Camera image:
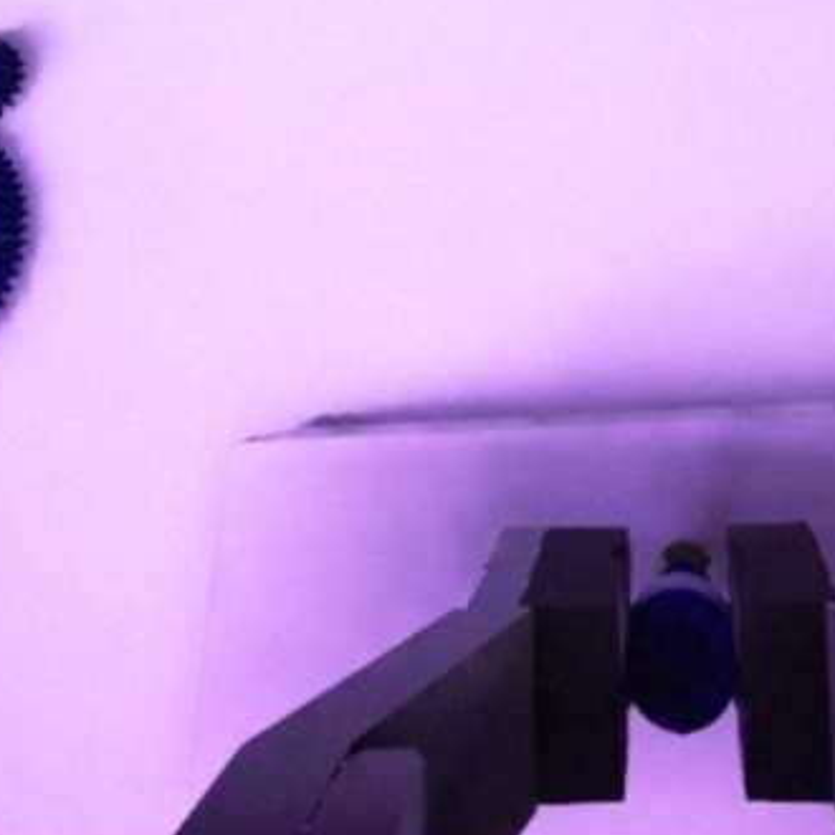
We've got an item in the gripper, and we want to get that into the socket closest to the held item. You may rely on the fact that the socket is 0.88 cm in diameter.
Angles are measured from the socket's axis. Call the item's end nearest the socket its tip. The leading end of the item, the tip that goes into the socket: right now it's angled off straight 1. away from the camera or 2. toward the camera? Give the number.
1
